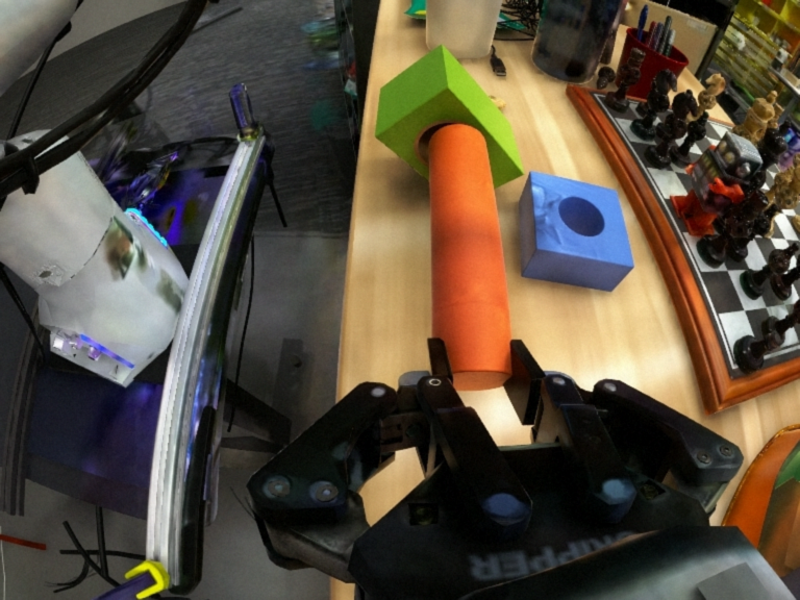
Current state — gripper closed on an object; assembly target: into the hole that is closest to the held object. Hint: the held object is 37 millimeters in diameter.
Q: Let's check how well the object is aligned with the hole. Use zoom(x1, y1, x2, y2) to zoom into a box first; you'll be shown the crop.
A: zoom(300, 70, 590, 360)
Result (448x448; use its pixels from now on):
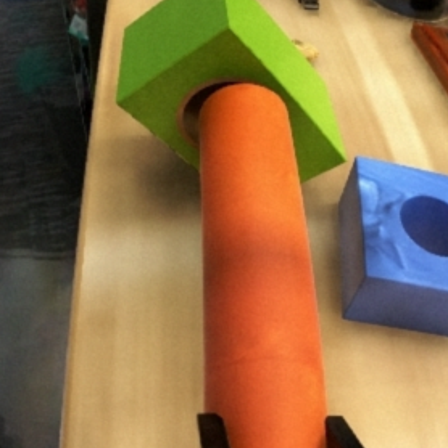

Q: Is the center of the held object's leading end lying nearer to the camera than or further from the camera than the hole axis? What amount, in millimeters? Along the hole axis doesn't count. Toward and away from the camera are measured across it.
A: 5.2 mm nearer

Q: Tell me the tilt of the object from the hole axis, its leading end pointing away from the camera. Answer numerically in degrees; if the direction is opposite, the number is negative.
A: -1

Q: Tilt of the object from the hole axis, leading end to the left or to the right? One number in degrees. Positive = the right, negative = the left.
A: 1

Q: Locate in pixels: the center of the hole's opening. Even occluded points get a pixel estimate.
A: (230, 119)

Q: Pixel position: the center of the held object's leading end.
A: (243, 117)

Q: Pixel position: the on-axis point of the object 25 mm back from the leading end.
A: (247, 158)

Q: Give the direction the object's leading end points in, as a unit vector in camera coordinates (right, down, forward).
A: [0.03, -0.90, 0.44]

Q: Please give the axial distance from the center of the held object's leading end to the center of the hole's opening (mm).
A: 5.8

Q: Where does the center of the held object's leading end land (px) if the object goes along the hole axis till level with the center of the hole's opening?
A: (242, 109)
